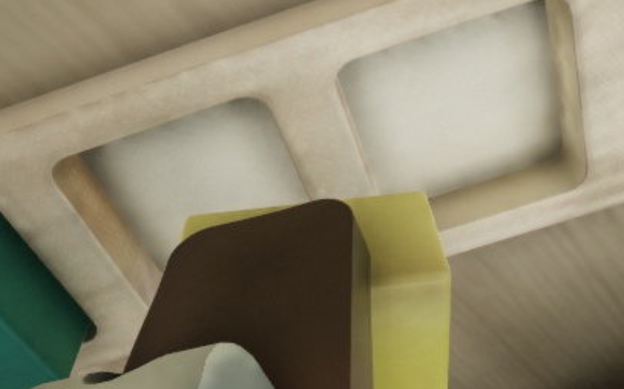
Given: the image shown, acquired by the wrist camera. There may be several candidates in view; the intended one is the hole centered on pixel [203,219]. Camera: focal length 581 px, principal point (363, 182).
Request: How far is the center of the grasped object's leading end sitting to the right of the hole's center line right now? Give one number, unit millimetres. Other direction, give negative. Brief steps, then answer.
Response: Leading end at (318, 285), hole at (203, 219)
Gap along the axis ≈ 23.6 mm
Pushed straight in, it lands at (312, 194)
Its miss has a component of 107.4 px to the right
Scale that way ≈ 5.58 px/mm
Offset = 107.4 / 5.58 = 19.2 mm
Answer: +19.2
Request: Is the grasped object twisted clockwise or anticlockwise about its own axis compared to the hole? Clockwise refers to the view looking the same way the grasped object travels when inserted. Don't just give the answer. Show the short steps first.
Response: Across its leading end, its midline runs from (209, 297) to (425, 272)
Matched to the hole, that would run from (217, 314) to (422, 254)
So it's rolled about 13° clockwise
Answer: clockwise
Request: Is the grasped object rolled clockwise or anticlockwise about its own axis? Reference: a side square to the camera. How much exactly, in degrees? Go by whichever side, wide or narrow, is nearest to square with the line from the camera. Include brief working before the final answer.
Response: Across its leading end, its midline runs from (209, 297) to (425, 272)
Square to the camera, that would run from (208, 291) to (425, 278)
So it's rolled about 4° anticlockwise
Answer: 4° anticlockwise
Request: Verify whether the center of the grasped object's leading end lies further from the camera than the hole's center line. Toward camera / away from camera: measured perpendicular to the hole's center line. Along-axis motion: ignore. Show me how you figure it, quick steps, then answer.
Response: Leading end at (318, 285), hole at (203, 219)
Gap along the axis ≈ 23.6 mm
Pushed straight in, it lands at (312, 194)
Its miss has a component of 30.2 px nearer to the camera
Scale that way ≈ 4.46 px/mm
Offset = 30.2 / 4.46 = 6.8 mm
Answer: no
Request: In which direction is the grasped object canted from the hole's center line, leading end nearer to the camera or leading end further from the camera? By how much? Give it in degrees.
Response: 1° nearer
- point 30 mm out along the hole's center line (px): (178, 348)
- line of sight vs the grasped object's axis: 45°
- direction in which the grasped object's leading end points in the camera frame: [-0.09, -0.57, 0.82]
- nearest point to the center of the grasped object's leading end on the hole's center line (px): (184, 314)
